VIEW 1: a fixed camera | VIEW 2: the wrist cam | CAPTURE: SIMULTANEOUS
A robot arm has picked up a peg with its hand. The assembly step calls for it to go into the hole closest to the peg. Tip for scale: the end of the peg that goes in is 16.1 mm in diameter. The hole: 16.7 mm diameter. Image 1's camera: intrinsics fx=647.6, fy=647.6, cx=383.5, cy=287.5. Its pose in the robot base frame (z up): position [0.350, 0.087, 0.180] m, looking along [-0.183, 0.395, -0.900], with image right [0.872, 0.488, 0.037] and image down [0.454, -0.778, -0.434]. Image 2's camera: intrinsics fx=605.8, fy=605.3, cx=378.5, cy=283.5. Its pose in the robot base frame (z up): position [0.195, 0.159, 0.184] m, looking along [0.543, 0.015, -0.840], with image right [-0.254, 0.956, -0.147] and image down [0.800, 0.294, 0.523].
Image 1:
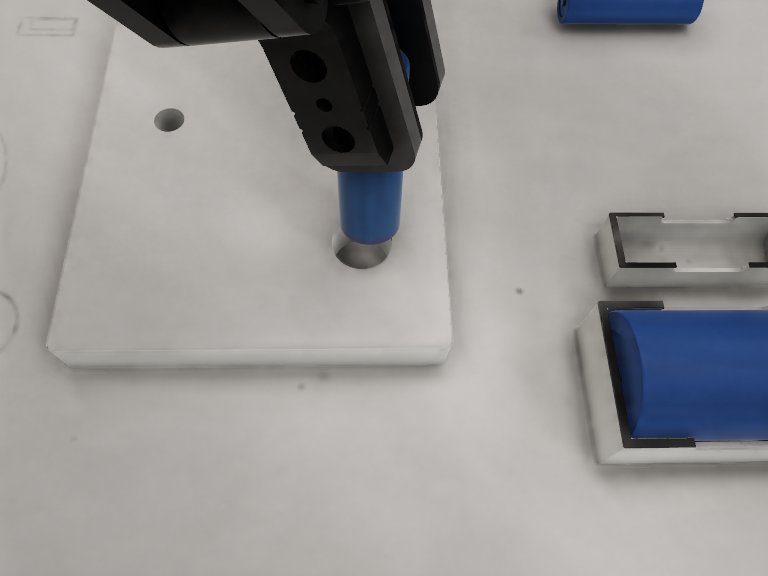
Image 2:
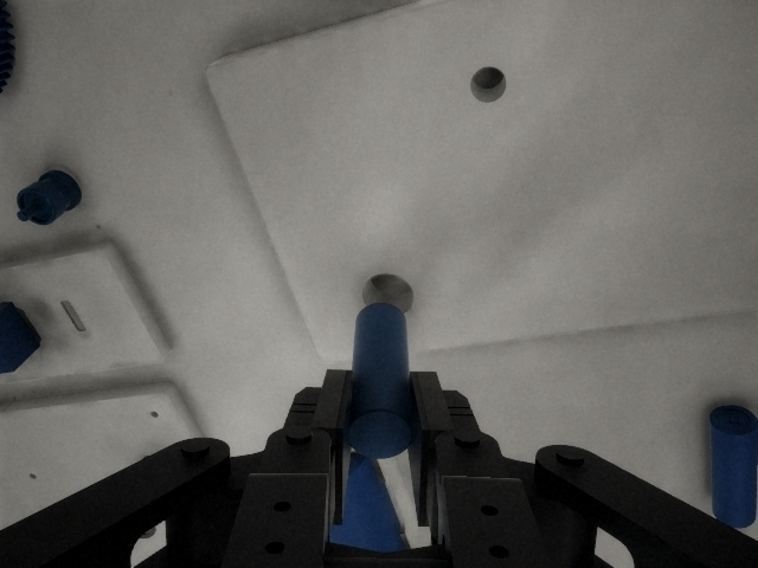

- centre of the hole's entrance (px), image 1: x=361, y=242
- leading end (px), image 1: x=370, y=222
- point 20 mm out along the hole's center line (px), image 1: x=362, y=203
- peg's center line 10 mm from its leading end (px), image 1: x=369, y=196
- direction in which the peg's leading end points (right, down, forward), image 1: [-0.01, 0.57, 0.82]
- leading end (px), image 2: x=381, y=323
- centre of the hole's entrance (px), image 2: x=387, y=296
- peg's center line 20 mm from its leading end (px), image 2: x=380, y=361
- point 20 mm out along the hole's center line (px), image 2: x=378, y=332
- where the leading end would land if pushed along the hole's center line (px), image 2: x=386, y=302
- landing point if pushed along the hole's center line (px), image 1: x=369, y=245
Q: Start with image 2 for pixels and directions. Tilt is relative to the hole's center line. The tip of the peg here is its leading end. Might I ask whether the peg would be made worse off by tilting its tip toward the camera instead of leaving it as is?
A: No
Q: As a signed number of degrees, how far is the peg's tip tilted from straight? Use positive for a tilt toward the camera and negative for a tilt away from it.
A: -5°
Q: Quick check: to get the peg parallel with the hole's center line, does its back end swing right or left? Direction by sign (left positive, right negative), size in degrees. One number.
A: 7
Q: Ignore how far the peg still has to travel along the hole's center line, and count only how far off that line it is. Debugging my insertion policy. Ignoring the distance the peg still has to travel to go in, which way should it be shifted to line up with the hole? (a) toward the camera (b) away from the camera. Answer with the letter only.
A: a
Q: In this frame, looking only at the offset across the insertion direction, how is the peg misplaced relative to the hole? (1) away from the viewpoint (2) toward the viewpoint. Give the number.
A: 1
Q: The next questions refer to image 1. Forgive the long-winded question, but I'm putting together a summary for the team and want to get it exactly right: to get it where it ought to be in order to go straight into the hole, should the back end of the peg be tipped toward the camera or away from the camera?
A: Toward
